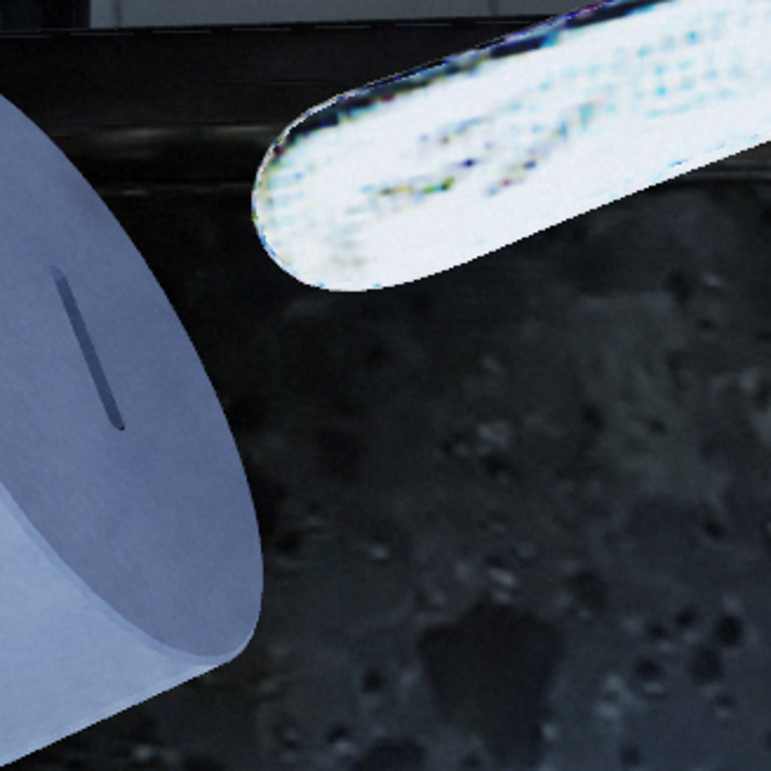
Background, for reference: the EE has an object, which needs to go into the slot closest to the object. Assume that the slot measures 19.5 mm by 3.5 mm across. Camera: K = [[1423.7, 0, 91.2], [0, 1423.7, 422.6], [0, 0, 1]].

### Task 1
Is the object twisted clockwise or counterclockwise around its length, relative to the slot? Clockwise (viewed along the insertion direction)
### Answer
counterclockwise
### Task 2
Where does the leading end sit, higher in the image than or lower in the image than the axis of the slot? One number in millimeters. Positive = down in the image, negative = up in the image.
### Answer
-2
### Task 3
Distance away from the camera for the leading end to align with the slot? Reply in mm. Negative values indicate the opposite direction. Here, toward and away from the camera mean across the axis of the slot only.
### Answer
0
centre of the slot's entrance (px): (86, 346)
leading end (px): (255, 230)
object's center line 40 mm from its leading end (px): (682, 76)
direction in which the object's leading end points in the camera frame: [-0.90, 0.29, 0.34]
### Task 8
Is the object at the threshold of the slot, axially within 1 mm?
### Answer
no
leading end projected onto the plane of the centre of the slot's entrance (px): (80, 333)
